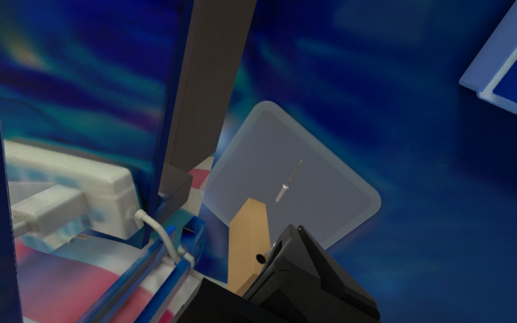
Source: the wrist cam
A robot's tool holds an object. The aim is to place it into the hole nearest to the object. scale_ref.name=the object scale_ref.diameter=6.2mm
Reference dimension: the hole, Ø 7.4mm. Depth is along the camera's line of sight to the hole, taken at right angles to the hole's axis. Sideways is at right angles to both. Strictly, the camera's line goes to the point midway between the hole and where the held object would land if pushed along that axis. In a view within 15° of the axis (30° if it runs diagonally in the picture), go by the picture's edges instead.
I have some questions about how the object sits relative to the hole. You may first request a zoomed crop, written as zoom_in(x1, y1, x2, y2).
zoom_in(240, 210, 340, 310)
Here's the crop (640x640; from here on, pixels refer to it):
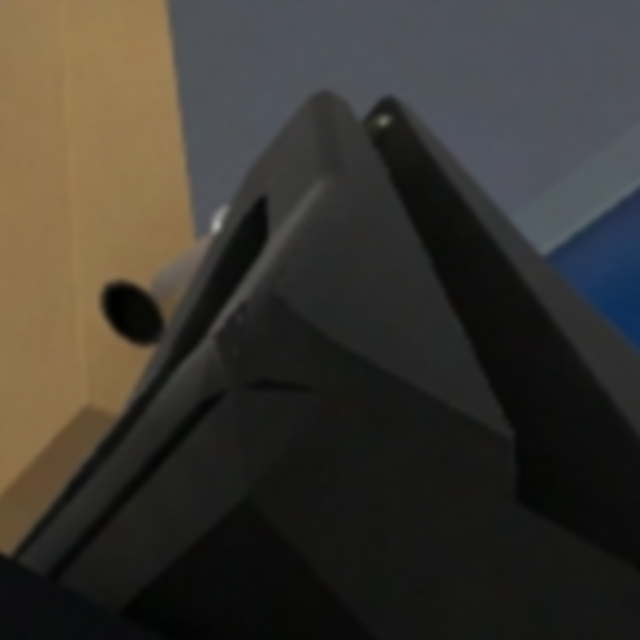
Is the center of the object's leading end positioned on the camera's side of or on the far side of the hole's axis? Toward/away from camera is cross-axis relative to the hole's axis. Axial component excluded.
Far side
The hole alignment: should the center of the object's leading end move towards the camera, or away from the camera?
Towards
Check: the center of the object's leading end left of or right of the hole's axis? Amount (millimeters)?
0 mm
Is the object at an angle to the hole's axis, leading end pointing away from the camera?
Yes
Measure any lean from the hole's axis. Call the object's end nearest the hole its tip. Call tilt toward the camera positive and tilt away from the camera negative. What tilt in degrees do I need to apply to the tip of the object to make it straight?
+12°
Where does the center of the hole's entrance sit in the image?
(132, 313)
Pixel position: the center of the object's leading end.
(157, 291)
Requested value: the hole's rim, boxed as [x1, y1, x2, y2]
[106, 285, 159, 340]
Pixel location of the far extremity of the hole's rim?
(147, 297)
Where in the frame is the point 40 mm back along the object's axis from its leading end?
(352, 146)
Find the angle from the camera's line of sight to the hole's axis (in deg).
49°
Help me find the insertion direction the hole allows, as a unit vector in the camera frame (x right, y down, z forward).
[-0.52, 0.72, 0.46]
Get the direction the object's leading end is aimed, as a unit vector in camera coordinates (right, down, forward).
[-0.49, 0.59, 0.65]
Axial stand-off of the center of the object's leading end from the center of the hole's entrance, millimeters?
2 mm
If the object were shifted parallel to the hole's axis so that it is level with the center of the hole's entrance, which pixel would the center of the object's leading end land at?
(147, 302)
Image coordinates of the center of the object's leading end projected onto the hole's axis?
(143, 301)
